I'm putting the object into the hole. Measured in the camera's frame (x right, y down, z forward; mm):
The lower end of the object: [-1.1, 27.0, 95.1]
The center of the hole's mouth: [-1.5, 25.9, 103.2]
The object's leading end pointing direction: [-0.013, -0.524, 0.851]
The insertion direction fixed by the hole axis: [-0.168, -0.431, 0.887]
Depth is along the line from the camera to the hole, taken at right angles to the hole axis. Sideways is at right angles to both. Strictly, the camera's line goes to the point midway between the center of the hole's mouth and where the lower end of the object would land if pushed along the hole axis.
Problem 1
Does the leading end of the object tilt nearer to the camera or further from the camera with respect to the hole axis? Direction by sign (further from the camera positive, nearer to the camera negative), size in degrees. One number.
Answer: -4
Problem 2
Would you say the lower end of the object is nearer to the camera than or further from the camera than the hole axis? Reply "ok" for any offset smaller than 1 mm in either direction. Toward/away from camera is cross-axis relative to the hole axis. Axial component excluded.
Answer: nearer
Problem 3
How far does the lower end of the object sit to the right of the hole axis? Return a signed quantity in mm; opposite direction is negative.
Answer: -0.5
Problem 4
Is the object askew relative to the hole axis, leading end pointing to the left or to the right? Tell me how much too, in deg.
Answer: right, 10°
